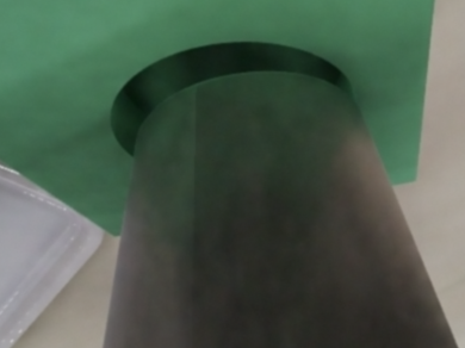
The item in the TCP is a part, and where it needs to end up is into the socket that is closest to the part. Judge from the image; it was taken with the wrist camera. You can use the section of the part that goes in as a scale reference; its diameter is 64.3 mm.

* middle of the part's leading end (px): (250, 133)
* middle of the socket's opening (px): (236, 125)
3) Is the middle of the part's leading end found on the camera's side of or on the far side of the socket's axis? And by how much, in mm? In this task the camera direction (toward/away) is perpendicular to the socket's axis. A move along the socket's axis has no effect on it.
camera's side, 0.1 mm
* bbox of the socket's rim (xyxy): [110, 41, 357, 180]
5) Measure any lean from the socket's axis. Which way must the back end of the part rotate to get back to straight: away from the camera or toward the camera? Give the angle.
Toward the camera, 3°
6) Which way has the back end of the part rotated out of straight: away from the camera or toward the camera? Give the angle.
Away from the camera, 3°
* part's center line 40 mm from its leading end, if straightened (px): (265, 287)
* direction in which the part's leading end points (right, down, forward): [-0.11, -0.80, 0.59]
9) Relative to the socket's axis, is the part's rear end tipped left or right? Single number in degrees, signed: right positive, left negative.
+1
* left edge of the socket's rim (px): (114, 136)
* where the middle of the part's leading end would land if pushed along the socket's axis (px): (249, 124)
